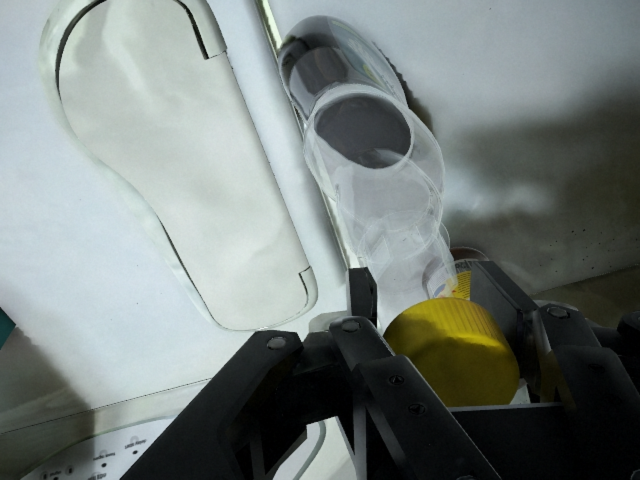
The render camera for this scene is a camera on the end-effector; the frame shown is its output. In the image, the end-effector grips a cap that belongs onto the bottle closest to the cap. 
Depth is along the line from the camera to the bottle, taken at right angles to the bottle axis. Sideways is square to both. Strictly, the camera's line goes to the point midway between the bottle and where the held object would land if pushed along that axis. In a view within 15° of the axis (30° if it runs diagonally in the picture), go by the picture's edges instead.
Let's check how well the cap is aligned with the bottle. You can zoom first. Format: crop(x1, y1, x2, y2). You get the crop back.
crop(290, 200, 570, 480)
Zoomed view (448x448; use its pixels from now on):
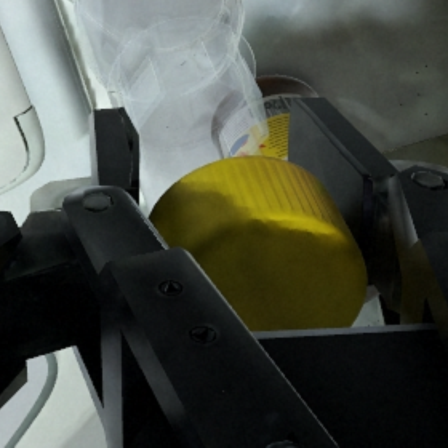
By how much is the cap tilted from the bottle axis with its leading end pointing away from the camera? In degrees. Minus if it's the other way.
+9
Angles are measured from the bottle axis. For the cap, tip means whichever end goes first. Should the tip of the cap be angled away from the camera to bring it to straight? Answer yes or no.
no
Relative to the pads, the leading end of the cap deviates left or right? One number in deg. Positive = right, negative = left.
-1
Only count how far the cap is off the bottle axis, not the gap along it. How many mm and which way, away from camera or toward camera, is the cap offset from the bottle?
2 mm away from the camera.
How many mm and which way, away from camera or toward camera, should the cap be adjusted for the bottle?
2 mm toward the camera.
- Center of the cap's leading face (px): (238, 235)
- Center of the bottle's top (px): (200, 133)
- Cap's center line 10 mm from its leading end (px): (253, 273)
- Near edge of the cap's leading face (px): (211, 160)
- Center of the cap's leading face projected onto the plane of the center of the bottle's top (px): (203, 138)
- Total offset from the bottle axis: 0.002 m
